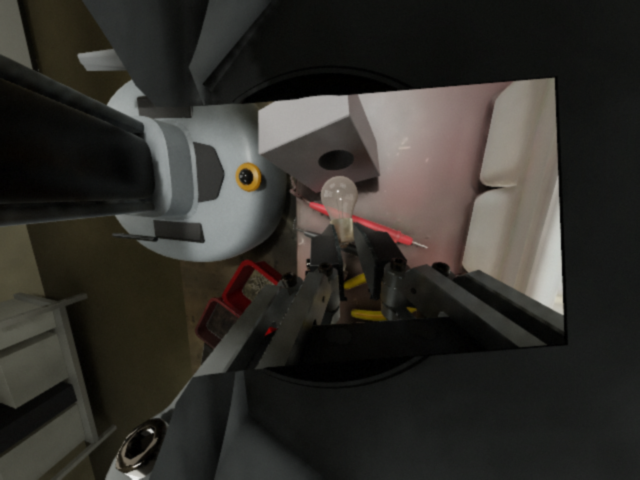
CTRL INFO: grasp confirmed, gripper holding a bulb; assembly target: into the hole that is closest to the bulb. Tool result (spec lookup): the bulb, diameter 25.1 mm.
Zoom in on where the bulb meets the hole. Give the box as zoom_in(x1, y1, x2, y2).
zoom_in(250, 100, 450, 300)
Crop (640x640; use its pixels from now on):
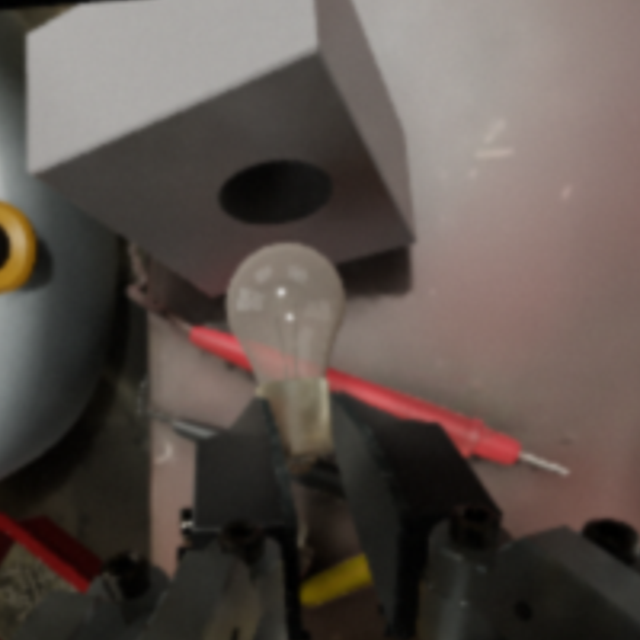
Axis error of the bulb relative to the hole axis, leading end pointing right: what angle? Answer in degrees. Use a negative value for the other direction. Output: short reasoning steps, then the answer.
Leading end at (279, 247)
30 mm back along its center line: (292, 386)
If it were straight, that would be at (289, 383)
The difference has a component of 2.6 px right
At about 4.82 px/mm, that's 2.6 / 4.82 = 0.5 mm
Its rear end leans asin(0.5 / 30) = 1° that way, so its leading end points left
Final answer: -1
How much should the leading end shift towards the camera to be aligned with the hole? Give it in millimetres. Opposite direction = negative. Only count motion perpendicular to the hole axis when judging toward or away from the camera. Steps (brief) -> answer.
Leading end at (279, 247), hole at (275, 195)
Gap along the axis ≈ 15.0 mm
Pushed straight in, it lands at (275, 182)
Its miss has a component of 12.7 px closer to the camera
Scale that way ≈ 2.53 px/mm
Offset = 12.7 / 2.53 = 5.0 mm
Final answer: -5.0
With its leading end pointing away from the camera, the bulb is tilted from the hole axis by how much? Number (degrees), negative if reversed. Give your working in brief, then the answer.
If it were straight, the bulb would be seen about 63° from end-on
It's seen about 71° from end-on
Its rear end leans 71 - 63 = 8° farther from the camera, so its leading end points closer to the camera
Final answer: -8
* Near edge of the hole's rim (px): (273, 160)
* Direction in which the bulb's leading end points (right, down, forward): [-0.09, -1.00, 0.03]
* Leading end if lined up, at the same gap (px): (280, 257)
